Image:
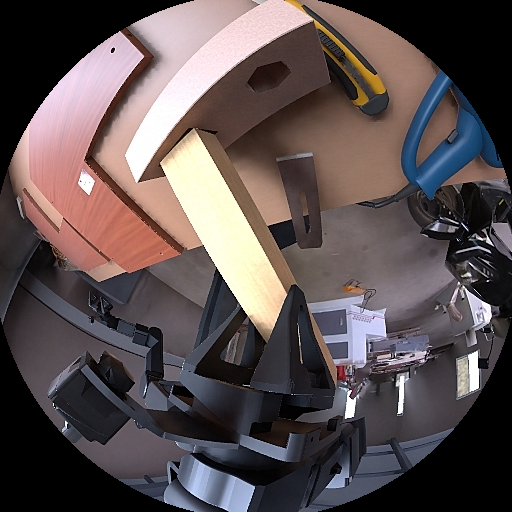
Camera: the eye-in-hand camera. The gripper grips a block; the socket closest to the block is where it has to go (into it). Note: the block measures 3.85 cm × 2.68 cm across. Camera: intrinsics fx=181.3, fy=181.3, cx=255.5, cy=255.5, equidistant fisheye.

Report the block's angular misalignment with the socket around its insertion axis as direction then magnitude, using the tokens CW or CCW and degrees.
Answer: CW 9
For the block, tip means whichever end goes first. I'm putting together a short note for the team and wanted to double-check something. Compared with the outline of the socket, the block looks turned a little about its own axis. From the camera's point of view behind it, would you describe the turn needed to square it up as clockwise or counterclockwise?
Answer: Counterclockwise
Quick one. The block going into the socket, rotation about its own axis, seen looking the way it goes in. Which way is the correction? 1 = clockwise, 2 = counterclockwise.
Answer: 2
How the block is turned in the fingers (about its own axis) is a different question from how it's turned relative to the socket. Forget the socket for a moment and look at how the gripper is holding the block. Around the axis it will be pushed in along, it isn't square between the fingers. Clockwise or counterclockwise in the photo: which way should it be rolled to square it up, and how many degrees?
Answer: counterclockwise, 9 degrees
